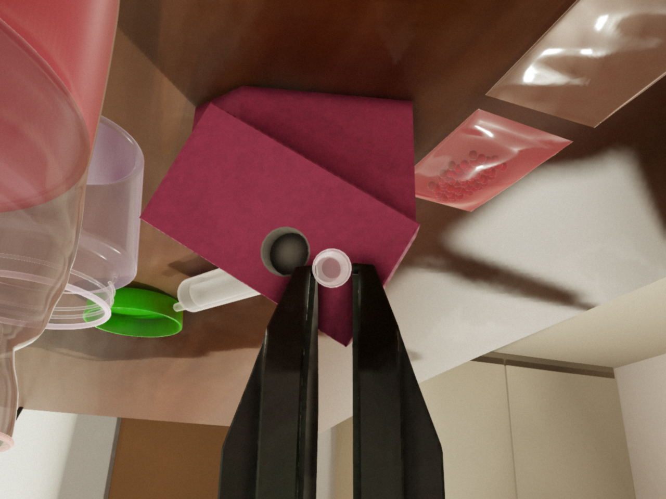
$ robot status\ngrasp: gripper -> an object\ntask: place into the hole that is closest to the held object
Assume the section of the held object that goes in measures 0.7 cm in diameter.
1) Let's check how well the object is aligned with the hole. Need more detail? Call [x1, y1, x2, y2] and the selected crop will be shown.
[210, 150, 430, 370]
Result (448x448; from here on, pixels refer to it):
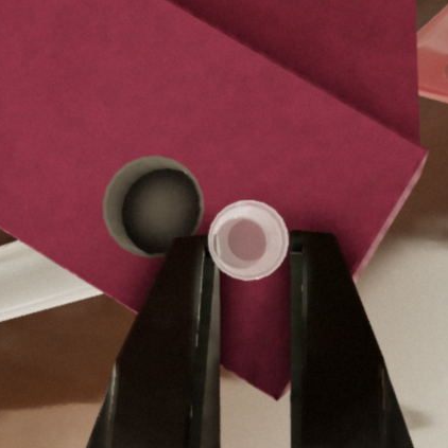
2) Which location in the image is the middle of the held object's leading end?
[240, 243]
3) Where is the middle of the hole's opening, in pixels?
[153, 206]
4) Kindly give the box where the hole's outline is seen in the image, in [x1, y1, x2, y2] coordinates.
[106, 159, 199, 253]
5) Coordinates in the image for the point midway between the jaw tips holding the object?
[248, 229]
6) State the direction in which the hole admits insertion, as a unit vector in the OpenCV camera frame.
[0.10, 0.09, 0.99]
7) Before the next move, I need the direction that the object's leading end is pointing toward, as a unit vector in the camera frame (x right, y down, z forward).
[-0.07, 0.06, 1.00]
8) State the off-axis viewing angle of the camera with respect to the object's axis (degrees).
4
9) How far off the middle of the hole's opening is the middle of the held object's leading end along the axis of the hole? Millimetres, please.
Hard to tell from nearly end-on: probably 0 to 8 mm. A side view would settle it.
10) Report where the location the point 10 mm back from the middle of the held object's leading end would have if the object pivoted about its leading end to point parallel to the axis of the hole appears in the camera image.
[230, 237]
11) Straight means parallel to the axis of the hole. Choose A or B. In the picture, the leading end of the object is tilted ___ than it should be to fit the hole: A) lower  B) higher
B
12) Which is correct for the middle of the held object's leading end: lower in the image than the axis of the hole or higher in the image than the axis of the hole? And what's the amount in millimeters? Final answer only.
4.4 mm lower
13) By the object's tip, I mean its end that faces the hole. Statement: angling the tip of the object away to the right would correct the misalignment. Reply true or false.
true
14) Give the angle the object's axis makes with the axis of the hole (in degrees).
10
